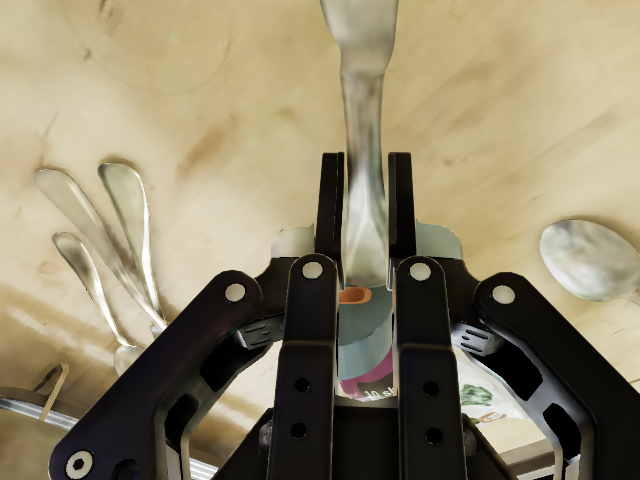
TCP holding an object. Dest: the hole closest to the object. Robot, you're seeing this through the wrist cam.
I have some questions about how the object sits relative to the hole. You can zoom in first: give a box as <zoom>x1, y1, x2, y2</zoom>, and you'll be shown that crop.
<zoom>260, 90, 590, 420</zoom>
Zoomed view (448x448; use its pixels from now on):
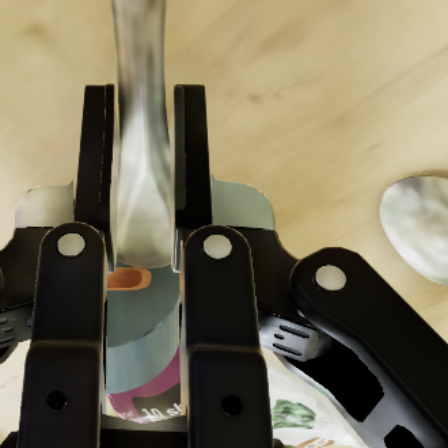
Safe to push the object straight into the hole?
Not yet. Tilt the object's back end 14° farther from the camera, pivoting on its leading end. Shift the object 16.8 mm left and 2.7 mm farther from the camera. Then slide it straight in.
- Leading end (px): [149, 264]
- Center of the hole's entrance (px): [99, 278]
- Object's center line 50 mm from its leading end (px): [145, 178]
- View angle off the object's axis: 27°
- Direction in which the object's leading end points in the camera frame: [0.11, 0.53, 0.84]
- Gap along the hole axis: 8.8 mm
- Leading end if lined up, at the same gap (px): [97, 261]
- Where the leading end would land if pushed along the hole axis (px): [150, 281]
